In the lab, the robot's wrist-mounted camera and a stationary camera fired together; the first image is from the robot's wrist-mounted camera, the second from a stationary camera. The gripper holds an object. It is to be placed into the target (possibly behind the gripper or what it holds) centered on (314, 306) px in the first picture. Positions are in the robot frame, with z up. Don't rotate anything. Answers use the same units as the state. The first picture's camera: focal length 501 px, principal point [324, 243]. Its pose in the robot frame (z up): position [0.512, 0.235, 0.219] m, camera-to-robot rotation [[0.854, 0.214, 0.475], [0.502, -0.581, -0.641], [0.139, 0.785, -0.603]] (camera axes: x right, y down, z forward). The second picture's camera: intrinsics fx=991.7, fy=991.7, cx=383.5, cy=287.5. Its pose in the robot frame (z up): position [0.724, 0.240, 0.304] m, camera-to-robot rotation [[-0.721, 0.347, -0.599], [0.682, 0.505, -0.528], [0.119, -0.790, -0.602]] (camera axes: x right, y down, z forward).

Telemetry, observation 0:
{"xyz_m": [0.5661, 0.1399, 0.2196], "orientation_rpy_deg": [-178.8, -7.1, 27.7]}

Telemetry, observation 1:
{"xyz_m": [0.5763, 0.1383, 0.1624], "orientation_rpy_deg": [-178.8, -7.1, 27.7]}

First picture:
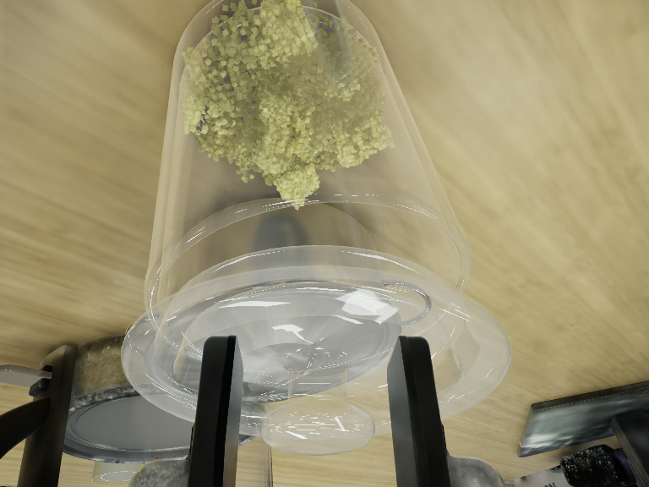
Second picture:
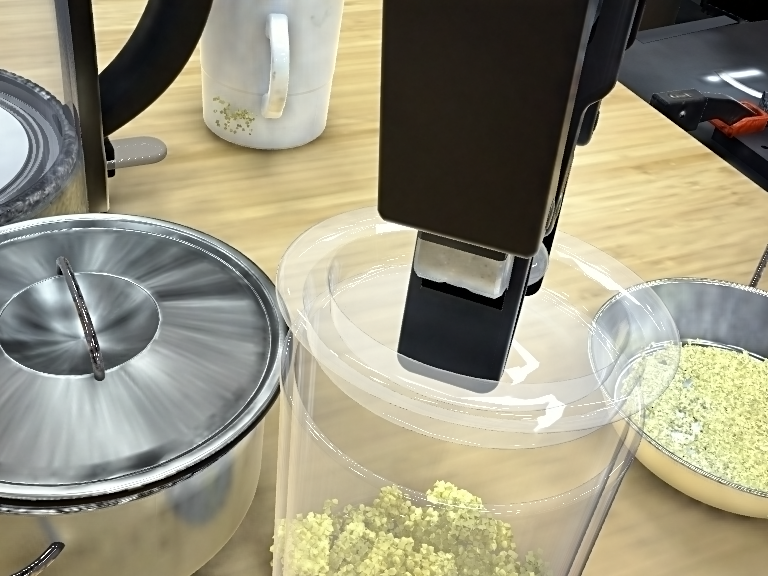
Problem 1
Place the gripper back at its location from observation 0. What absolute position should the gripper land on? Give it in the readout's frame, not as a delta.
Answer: [0.5661, 0.1399, 0.2196]
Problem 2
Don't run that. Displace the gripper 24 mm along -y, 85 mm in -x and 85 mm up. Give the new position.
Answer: [0.4913, 0.1143, 0.2474]
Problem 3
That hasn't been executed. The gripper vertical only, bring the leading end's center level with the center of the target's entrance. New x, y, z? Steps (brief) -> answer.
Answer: Now at [0.5763, 0.1383, 0.1624]
Move by [0.0000, 0.0000, -0.0064]
x: 0.5763 + 0.0000 = 0.5763
y: 0.1383 + 0.0000 = 0.1383
z: 0.1624 - 0.0064 = 0.1560
=> [0.5763, 0.1383, 0.1560]
